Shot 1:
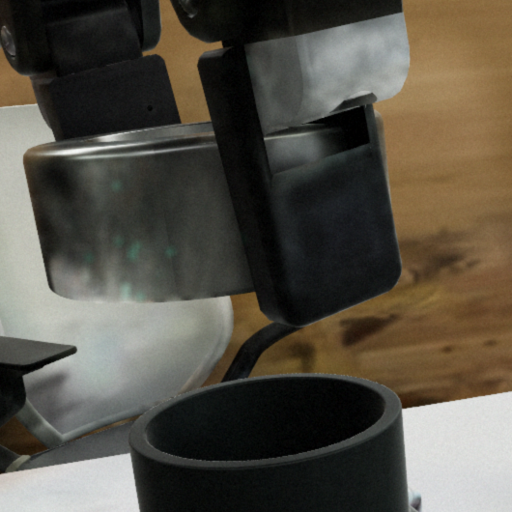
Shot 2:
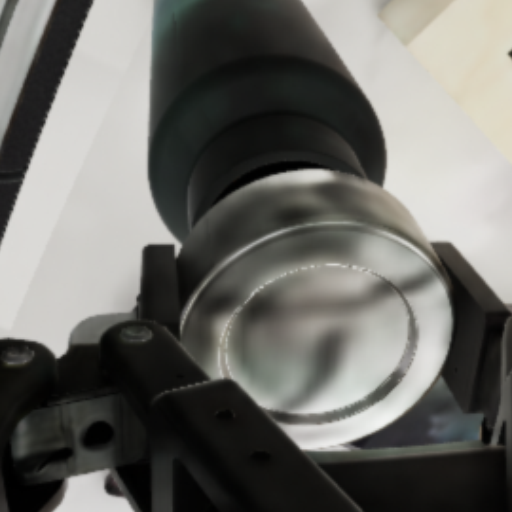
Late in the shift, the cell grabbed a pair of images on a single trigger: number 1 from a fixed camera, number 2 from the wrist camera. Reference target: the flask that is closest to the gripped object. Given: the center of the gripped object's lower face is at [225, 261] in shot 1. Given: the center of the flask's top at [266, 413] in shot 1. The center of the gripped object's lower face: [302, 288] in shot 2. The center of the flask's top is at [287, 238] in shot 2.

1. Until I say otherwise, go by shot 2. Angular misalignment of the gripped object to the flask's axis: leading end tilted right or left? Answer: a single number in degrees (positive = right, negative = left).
-1
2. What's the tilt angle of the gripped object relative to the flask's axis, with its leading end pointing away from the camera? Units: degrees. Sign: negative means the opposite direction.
1
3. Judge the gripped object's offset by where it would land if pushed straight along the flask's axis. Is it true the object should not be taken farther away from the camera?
No
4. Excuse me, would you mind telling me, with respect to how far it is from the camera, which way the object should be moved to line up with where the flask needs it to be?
Farther from the camera
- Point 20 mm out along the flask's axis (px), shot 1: [253, 305]
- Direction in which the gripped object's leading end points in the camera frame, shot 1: [0.10, 0.95, 0.29]
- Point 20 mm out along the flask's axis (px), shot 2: [300, 284]
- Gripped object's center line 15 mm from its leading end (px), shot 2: [314, 329]
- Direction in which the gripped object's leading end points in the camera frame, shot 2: [-0.07, -0.51, 0.86]
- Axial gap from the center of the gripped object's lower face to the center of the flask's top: 28.7 mm
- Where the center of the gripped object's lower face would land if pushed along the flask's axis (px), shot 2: [283, 221]
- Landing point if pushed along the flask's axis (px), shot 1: [246, 422]
